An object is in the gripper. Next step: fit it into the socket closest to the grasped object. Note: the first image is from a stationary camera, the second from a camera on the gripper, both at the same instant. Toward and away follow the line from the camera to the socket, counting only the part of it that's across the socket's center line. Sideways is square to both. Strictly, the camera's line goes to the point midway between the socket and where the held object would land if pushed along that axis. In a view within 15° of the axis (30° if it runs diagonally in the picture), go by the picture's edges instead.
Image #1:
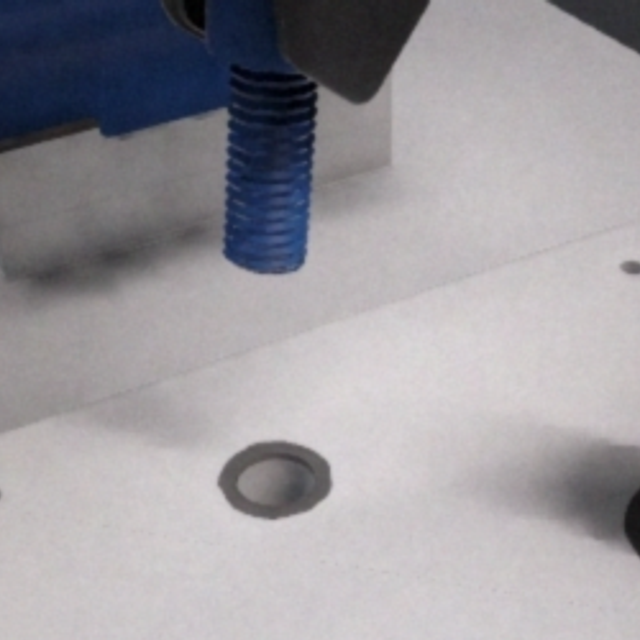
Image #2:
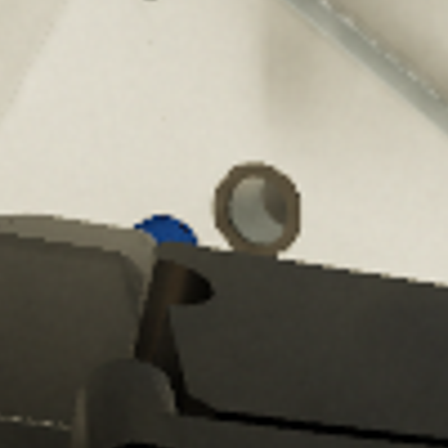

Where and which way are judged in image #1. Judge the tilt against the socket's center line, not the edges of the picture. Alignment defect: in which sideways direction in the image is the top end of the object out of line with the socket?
Right
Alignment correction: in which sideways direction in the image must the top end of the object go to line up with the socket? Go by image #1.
Left
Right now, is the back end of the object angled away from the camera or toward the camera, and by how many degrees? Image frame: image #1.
Away from the camera, 7 degrees
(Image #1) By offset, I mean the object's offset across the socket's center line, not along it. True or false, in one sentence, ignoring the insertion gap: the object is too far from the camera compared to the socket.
True, it is too far from the camera.
